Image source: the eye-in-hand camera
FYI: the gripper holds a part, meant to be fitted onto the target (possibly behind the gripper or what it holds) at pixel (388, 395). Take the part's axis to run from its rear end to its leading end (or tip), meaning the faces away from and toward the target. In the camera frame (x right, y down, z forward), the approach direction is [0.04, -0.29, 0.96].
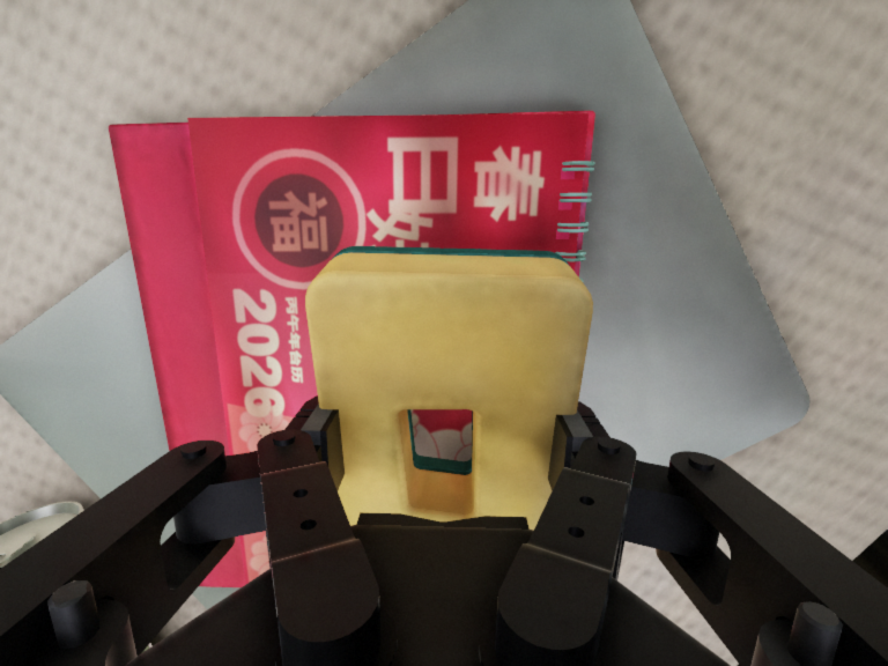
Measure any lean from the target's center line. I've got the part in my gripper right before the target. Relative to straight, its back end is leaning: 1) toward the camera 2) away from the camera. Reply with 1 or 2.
2

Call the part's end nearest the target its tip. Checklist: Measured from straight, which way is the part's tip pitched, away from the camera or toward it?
The tip is pitched 7.4° toward the camera.

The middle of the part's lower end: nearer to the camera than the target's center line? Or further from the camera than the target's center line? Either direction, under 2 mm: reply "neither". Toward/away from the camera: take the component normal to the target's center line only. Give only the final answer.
Nearer

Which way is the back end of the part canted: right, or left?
It's canted right.

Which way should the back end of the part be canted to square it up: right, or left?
It should be canted left.

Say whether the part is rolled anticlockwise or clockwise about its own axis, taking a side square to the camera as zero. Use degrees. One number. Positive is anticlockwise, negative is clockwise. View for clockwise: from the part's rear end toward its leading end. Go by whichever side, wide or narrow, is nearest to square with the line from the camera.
0.5

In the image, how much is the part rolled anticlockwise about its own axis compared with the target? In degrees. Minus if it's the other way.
-0.7
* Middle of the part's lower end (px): [446, 408]
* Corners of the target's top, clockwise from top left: [179, 110], [589, 113], [544, 607], [246, 595]
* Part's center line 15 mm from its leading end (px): [445, 435]
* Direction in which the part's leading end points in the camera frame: [0.02, -0.41, 0.91]
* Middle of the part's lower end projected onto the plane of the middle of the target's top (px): [448, 376]
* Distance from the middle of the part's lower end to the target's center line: 26.2 mm
